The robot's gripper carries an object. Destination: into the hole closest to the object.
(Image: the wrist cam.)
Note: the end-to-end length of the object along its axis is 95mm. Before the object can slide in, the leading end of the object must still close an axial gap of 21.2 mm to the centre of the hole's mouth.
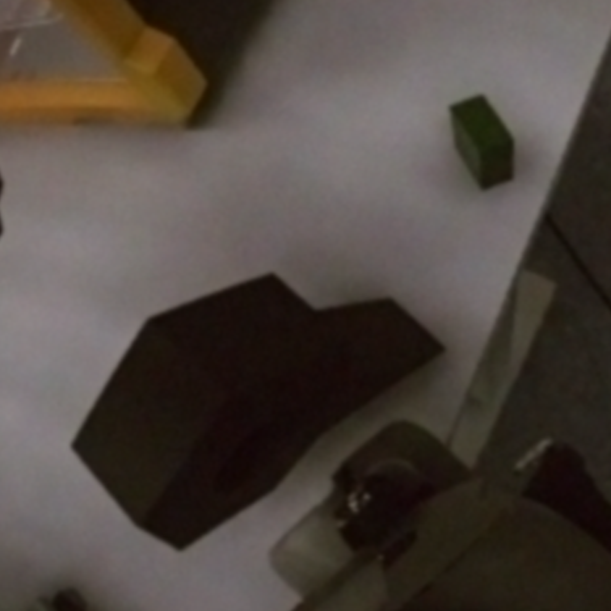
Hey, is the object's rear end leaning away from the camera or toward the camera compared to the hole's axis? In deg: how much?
13° away
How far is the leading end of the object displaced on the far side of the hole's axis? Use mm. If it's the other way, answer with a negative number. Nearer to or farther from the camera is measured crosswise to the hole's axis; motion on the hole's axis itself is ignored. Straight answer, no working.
-2.7
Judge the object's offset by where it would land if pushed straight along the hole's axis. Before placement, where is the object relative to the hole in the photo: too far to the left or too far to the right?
It's too far to the left.
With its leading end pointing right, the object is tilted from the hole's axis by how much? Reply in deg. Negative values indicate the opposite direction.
0
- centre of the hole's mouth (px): (256, 455)
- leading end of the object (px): (302, 518)
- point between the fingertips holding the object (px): (374, 581)
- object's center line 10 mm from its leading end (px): (330, 548)
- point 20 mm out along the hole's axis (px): (308, 510)
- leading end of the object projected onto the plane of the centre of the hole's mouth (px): (246, 459)
